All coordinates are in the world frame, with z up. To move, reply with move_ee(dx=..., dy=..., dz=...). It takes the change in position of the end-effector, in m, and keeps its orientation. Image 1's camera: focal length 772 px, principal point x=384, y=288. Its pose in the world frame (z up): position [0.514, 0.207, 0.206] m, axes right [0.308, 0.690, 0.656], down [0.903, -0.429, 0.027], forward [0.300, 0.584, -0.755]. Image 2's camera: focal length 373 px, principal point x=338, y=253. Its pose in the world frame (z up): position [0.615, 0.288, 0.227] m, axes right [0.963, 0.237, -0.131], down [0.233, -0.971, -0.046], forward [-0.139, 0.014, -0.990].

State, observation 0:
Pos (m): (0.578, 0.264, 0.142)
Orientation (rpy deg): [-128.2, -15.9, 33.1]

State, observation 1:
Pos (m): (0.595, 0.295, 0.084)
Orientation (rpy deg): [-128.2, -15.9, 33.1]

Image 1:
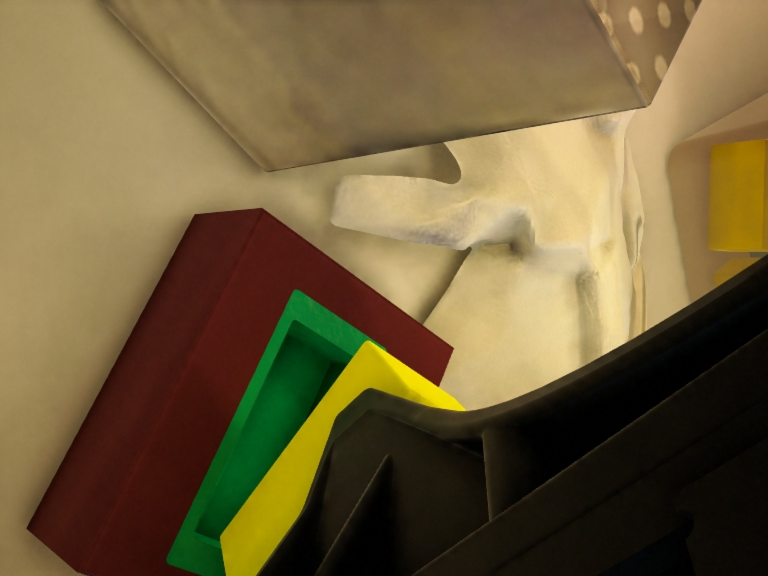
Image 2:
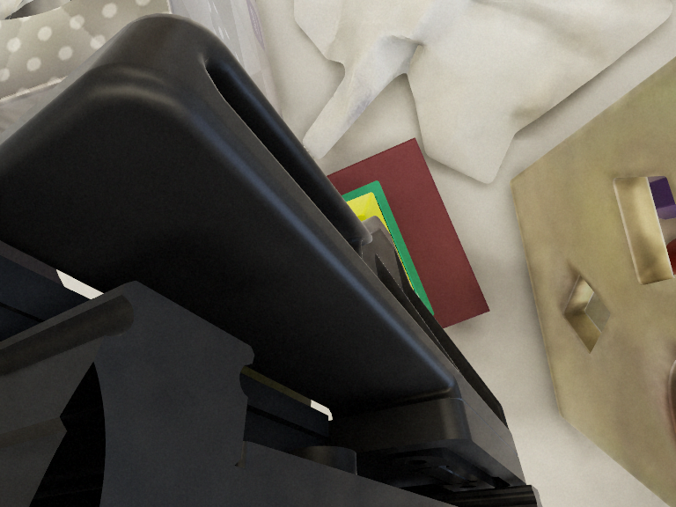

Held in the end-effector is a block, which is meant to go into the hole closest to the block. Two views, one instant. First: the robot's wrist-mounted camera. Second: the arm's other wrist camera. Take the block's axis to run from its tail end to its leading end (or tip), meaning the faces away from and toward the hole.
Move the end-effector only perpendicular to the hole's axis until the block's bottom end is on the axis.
move_ee(dx=0.000, dy=0.002, dz=0.000)
